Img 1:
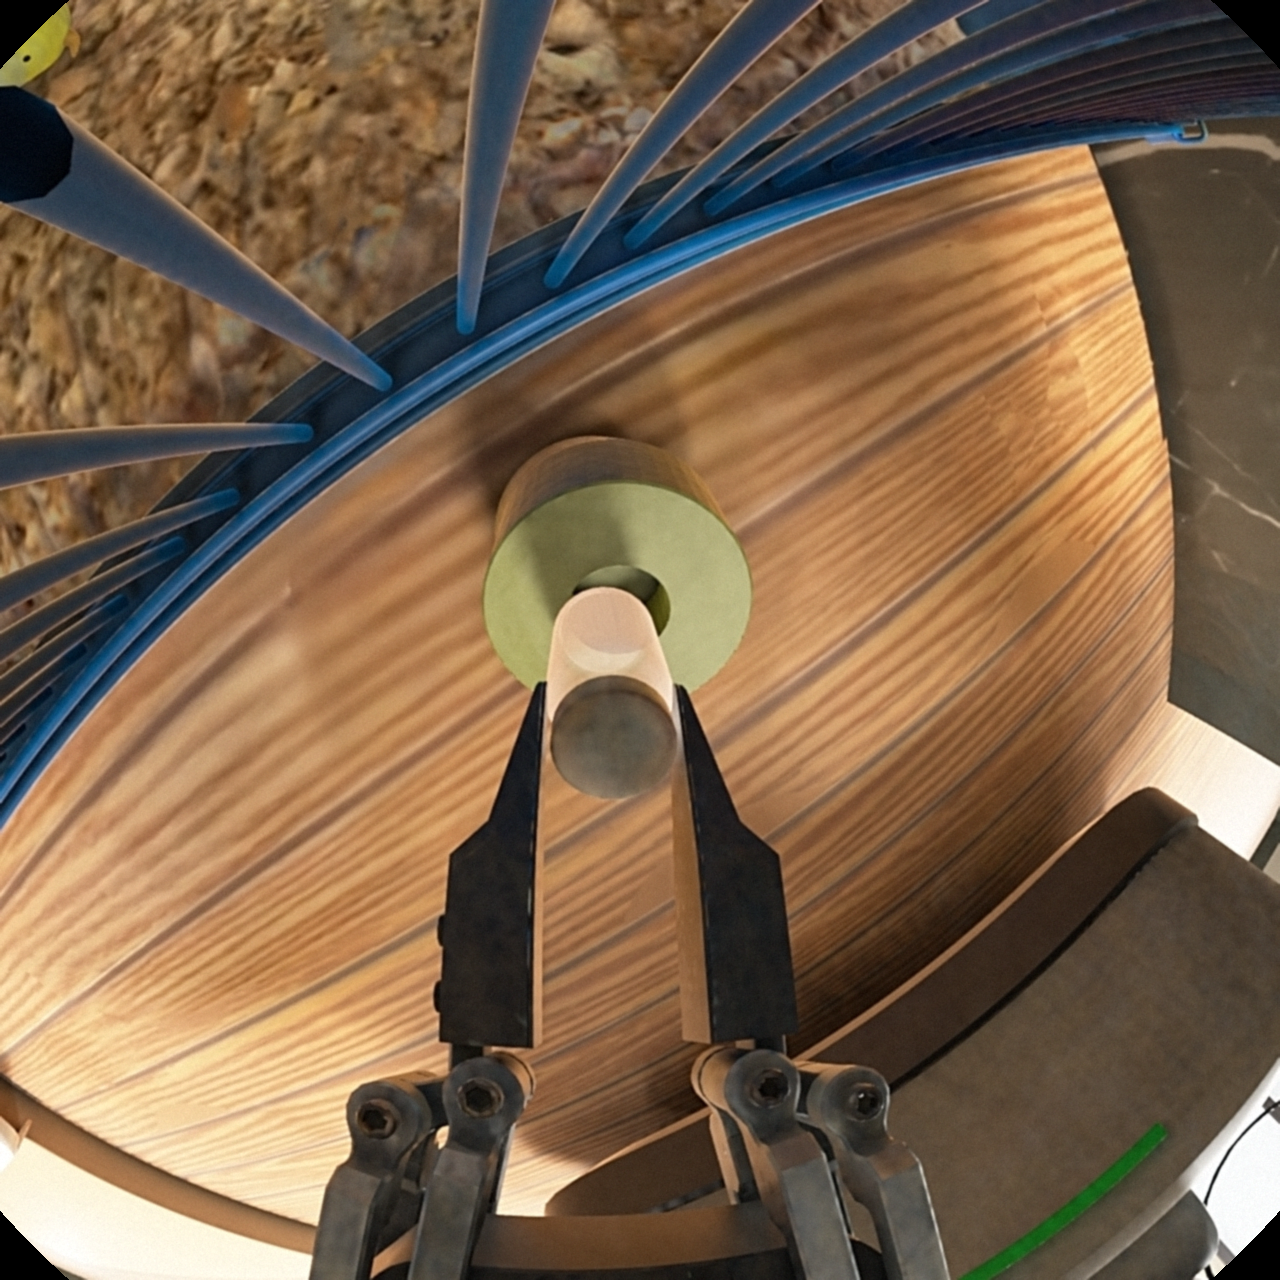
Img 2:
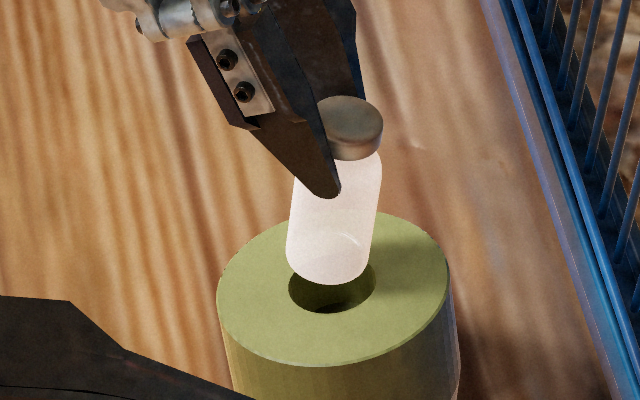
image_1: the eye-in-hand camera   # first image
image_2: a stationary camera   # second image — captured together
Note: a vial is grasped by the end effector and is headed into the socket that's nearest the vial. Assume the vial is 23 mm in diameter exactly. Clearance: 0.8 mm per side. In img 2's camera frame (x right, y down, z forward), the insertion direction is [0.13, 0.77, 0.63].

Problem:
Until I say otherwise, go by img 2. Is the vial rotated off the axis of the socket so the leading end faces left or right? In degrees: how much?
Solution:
13° left
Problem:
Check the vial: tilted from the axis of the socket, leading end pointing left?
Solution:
Yes
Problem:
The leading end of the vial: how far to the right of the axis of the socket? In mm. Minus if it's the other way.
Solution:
0
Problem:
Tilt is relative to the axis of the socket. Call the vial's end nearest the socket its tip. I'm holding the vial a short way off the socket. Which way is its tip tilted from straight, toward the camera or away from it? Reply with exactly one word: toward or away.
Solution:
away
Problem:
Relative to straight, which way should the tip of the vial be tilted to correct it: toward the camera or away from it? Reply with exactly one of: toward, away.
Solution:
toward
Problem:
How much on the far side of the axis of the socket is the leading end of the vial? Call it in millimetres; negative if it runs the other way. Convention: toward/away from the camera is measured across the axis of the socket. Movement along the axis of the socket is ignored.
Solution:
4
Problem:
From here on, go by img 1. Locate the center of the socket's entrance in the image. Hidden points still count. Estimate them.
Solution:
(619, 611)
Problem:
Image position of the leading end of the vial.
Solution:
(603, 633)
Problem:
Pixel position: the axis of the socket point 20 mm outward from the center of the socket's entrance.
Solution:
(624, 661)
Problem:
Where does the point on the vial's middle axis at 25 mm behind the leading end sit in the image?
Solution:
(607, 677)
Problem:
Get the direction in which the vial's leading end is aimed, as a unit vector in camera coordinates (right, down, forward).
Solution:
[-0.09, -0.35, 0.93]
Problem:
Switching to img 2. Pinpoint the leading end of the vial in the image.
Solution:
(326, 258)
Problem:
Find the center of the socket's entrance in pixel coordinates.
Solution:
(332, 283)
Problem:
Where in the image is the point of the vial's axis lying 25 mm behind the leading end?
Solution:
(336, 192)
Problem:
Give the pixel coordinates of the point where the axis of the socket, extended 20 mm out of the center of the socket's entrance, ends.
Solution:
(323, 228)
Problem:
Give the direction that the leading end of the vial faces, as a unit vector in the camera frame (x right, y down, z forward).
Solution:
[-0.10, 0.73, 0.68]
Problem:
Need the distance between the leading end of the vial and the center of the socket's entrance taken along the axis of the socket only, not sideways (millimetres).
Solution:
6
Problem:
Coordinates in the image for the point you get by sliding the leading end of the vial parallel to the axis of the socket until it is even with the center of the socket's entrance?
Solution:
(328, 273)
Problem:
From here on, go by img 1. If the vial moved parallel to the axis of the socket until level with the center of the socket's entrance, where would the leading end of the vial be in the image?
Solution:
(602, 620)
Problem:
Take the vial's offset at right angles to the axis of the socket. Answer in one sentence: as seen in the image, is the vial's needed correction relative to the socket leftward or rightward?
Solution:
Its needed correction is rightward.
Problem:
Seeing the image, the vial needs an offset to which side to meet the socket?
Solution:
The right
